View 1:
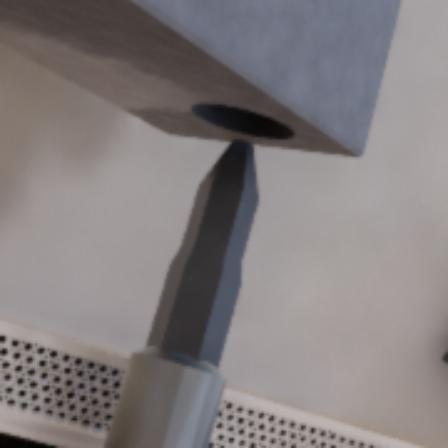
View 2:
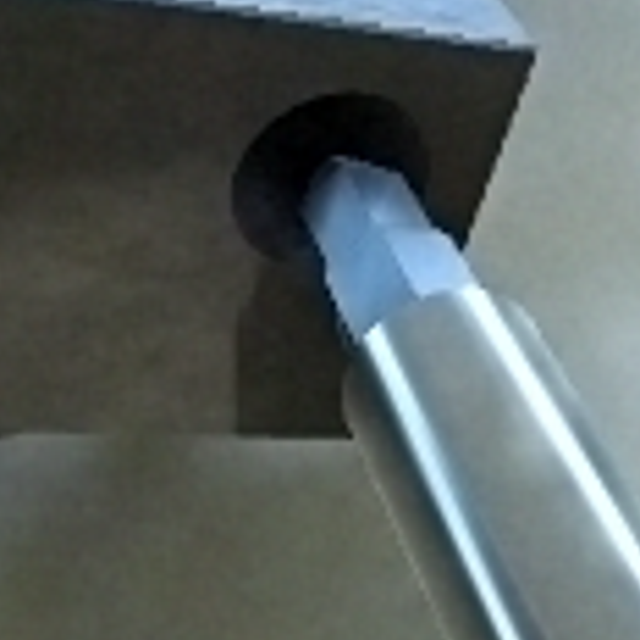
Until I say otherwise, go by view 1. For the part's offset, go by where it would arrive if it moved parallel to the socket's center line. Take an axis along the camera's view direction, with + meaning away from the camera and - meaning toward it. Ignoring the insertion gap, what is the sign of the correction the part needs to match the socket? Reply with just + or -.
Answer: +
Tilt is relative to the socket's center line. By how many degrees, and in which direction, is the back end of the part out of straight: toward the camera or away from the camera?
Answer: 5°, toward the camera
